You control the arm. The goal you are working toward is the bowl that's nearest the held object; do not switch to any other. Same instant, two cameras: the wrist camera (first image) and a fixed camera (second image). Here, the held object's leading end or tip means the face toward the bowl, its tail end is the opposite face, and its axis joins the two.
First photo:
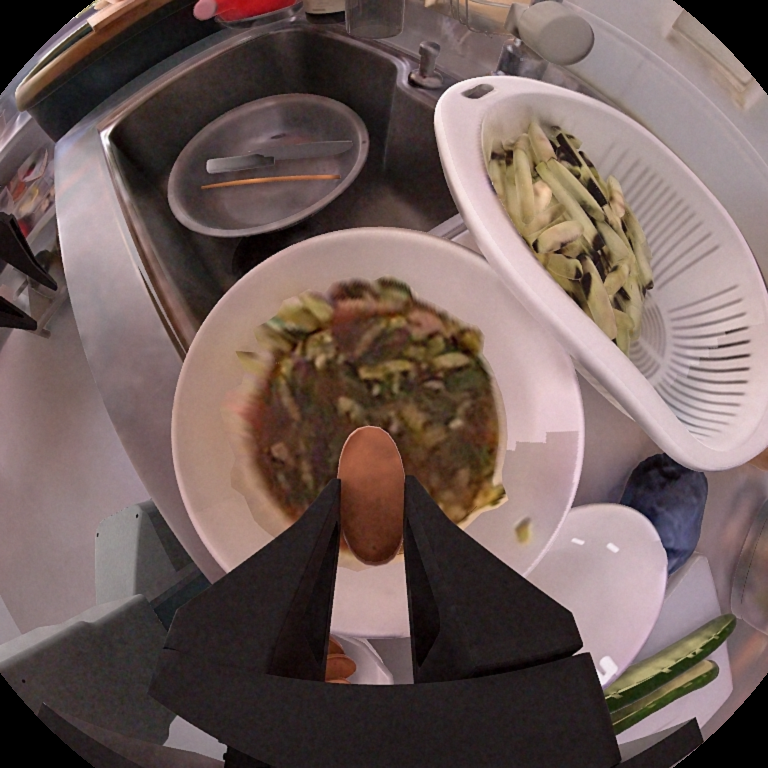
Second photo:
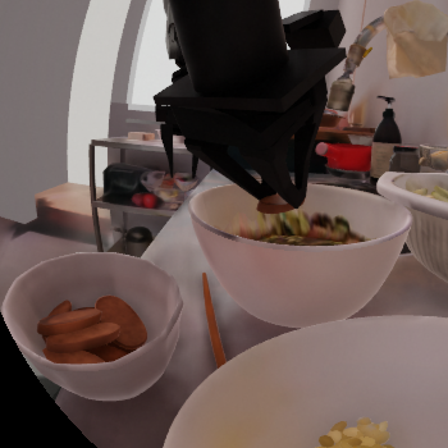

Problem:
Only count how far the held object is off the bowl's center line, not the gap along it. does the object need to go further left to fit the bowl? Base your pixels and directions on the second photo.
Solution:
no
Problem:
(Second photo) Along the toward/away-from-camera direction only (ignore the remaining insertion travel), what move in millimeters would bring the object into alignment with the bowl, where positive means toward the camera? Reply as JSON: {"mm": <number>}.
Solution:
{"mm": -20.2}
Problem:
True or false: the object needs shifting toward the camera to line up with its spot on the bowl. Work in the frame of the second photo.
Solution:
False
